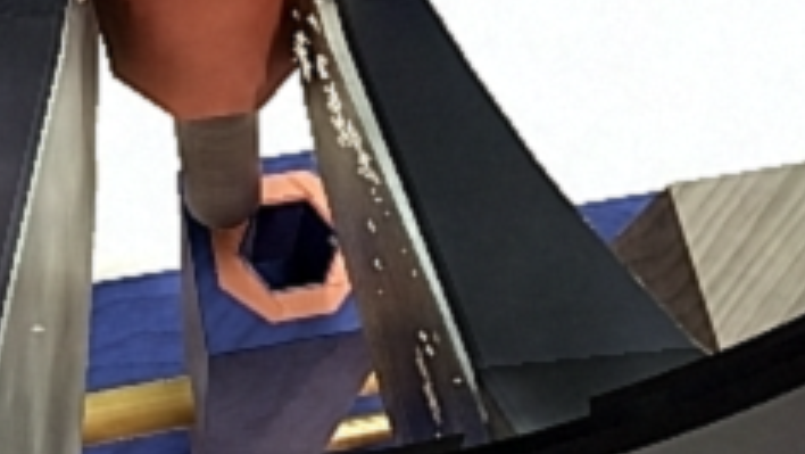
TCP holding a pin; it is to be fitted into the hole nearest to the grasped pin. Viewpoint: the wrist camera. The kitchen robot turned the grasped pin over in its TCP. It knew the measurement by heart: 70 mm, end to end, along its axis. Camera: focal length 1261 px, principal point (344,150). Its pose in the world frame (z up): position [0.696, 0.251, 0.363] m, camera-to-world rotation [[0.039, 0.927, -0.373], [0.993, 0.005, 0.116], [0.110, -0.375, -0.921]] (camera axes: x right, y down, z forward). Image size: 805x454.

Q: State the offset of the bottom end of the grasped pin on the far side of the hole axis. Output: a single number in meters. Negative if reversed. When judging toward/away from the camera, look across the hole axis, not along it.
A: +0.0034
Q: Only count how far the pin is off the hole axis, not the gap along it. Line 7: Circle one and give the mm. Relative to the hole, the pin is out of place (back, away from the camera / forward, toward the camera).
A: Back, away from the camera, 3.4 mm
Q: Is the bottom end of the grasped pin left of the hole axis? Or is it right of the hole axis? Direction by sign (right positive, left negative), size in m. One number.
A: -0.0091
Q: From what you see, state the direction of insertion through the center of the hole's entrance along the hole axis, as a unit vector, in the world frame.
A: [0.00, 0.00, -1.00]
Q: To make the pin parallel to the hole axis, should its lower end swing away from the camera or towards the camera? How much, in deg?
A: 4° away
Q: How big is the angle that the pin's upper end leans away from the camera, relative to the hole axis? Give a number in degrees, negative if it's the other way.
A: +4
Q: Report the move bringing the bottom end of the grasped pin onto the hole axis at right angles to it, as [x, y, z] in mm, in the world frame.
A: [4.7, 8.5, 0.0]
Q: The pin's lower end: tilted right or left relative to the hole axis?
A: right
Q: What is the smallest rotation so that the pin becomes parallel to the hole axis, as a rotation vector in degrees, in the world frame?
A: [-3, 4, 0]
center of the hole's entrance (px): (289,244)
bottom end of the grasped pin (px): (224,208)
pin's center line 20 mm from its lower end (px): (218,140)
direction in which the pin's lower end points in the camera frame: [-0.05, 0.44, 0.90]
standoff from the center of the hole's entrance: 0.0007 m
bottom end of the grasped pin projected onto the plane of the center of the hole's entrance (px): (224,210)
